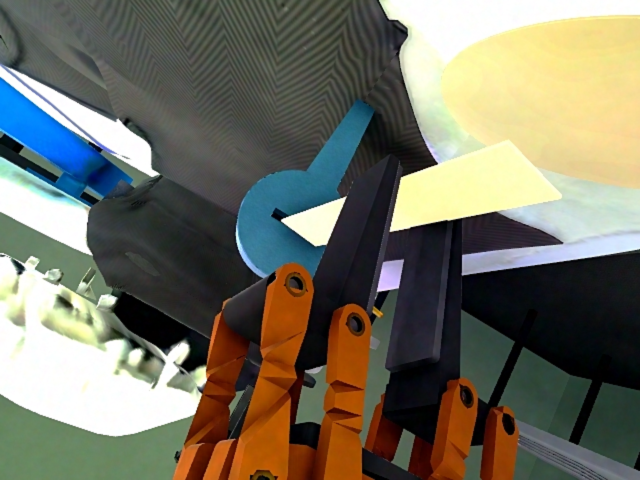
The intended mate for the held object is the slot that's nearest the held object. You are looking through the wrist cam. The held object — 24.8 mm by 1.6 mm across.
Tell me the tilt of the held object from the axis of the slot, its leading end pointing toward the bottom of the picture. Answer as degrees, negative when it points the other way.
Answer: 0
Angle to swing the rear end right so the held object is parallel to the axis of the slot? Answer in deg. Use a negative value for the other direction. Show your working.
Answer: Leading end at (299, 232)
50 mm back along its center line: (347, 220)
If it were straight, that would be at (316, 217)
The difference has a component of 32.2 px right
At about 2.15 px/mm, that's 32.2 / 2.15 = 15.0 mm
Its rear end leans asin(15.0 / 50) = 17° that way, so its leading end points left
Answer: -17
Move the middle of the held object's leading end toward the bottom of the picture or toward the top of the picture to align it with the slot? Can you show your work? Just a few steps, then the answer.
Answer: Leading end at (299, 232), slot at (295, 225)
Gap along the axis ≈ 3.6 mm
Pushed straight in, it lands at (298, 233)
Its miss has a component of 8.6 px toward the bottom of the picture
Scale that way ≈ 1.76 px/mm
Offset = 8.6 / 1.76 = 4.9 mm
Answer: Up
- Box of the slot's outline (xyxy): [270, 207, 319, 242]
